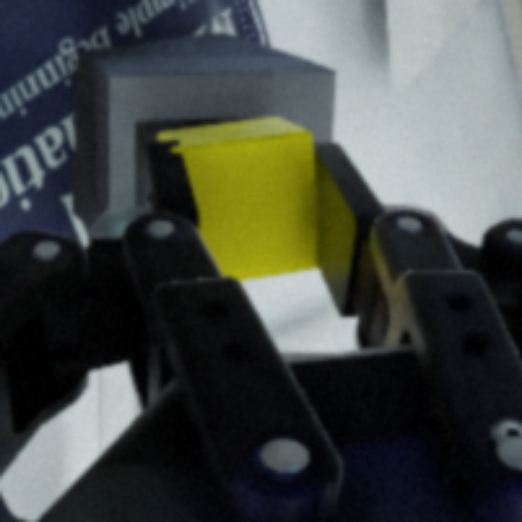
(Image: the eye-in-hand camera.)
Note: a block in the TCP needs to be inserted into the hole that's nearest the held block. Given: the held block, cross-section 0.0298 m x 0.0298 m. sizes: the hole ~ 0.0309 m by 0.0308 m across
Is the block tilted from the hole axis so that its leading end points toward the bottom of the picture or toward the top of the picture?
Down
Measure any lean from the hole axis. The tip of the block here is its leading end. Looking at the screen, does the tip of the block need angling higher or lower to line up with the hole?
Higher
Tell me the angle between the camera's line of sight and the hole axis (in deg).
20.3 degrees
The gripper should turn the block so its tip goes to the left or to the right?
So the tip goes to the left.
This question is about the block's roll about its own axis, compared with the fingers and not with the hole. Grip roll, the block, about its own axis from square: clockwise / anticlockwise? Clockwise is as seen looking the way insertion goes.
Anticlockwise
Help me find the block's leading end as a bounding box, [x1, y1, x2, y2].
[156, 115, 290, 252]
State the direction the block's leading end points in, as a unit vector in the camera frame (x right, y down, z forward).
[-0.08, -0.13, 0.99]
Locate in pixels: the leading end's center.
(225, 184)
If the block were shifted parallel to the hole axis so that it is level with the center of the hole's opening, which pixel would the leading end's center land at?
(206, 164)
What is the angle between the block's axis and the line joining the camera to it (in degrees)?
14.6 degrees
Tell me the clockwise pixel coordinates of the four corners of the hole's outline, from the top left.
(135, 121), (251, 117), (247, 228), (135, 234)
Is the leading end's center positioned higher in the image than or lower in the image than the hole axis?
Higher
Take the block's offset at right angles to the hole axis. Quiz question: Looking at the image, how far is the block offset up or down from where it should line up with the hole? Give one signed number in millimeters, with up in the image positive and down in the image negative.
+3.2 mm
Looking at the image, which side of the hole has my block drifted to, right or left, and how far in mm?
Right, 3.6 mm
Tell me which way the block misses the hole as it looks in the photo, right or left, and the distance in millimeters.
Right, 3.6 millimeters
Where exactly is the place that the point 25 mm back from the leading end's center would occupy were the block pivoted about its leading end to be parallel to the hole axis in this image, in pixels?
(254, 217)
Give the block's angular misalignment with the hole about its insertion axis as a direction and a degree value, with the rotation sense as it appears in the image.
anticlockwise 6.6 deg
